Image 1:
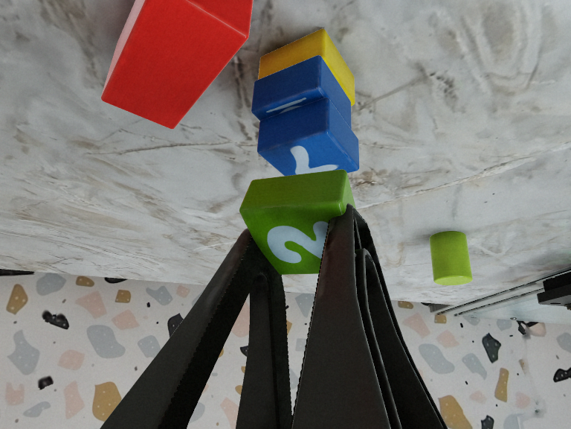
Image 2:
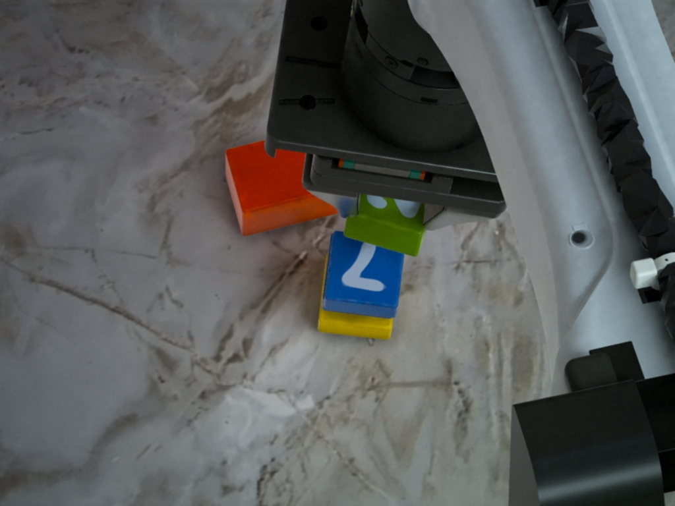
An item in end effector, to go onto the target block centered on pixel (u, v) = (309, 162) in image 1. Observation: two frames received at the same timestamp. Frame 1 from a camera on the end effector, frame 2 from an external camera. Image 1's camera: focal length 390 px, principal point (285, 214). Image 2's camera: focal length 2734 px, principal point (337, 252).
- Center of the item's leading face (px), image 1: (309, 209)
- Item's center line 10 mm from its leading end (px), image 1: (303, 233)
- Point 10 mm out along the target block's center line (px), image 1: (308, 187)
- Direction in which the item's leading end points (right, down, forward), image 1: [0.21, -0.69, 0.69]
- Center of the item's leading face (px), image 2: (389, 221)
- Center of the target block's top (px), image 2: (365, 268)
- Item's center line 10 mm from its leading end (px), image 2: (393, 203)
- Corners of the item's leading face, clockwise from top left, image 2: (362, 184), (435, 206), (416, 259), (342, 237)
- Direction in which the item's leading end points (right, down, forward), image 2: [-0.12, 0.66, 0.74]
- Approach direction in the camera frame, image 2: [-0.04, 0.33, 0.94]
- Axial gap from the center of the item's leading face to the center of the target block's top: 24 mm
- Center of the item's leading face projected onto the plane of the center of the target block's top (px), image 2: (386, 243)
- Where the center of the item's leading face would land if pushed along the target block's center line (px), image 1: (311, 142)

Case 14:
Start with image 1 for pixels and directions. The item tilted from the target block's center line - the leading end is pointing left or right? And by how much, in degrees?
Right, 9 deg

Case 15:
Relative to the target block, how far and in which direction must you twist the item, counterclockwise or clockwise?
Twist it 11° counterclockwise.

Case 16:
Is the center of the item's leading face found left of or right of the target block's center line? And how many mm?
0 mm

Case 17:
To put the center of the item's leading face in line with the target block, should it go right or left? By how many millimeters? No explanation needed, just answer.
0 mm

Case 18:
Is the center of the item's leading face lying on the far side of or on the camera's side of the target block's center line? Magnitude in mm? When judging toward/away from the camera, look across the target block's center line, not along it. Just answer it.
Camera's side, 13 mm

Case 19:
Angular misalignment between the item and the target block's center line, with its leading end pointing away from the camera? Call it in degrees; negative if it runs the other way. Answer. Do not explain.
22

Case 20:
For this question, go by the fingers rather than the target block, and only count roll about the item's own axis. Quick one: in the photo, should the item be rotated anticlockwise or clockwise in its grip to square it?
It should be rotated anticlockwise in its grip.

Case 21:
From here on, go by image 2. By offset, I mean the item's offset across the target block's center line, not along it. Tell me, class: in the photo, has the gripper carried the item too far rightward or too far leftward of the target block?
It has carried it too far rightward.
